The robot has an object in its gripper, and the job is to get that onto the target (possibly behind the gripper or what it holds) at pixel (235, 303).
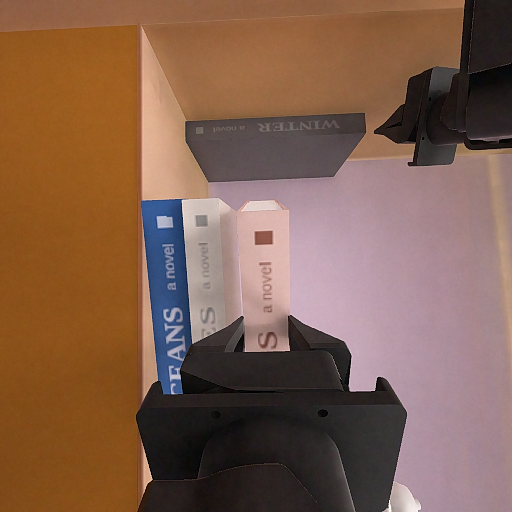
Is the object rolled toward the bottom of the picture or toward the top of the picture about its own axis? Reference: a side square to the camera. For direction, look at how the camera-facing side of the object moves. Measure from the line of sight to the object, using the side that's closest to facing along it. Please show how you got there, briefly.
Across its leading end, its midline runs from [244, 204] to [254, 394]
Square to the camera, that would run from [247, 212] to [252, 426]
So it's rolled about 28° toward the bottom of the picture
Answer: Down
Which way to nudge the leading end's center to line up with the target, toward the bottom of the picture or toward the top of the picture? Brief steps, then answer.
Leading end at [249, 310], target at [235, 303]
Gap along the axis ≈ 18.8 mm
Pushed straight on, it lands at [233, 310]
Its miss has a component of 7.0 px toward the bottom of the picture
Scale that way ≈ 0.87 px/mm
Offset = 7.0 / 0.87 = 8.0 mm
Answer: Up
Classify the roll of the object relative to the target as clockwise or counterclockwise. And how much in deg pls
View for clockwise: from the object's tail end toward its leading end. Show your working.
Across its leading end, its midline runs from [244, 204] to [254, 394]
Matched to the target, that would run from [245, 204] to [254, 406]
So it's rolled about 9° counterclockwise
Answer: 9° counterclockwise
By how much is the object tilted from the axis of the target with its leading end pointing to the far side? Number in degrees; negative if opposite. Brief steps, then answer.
If it were straight, the object would be seen about 87° from end-on
It's seen about 87° from end-on
Its tail end leans 87 - 87 = 0°
Answer: 0
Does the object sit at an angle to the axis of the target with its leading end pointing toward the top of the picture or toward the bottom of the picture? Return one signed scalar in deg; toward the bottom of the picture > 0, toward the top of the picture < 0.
0
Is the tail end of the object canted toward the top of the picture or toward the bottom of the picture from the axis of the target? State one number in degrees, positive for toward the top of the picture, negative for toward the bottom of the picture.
0
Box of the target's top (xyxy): [218, 197, 243, 451]
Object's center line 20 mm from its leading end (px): [267, 309]
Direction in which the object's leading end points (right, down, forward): [-1.00, 0.04, 0.03]
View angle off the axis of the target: 84°
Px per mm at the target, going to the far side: 0.1
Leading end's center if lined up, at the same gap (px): [250, 303]
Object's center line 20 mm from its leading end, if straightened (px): [267, 309]
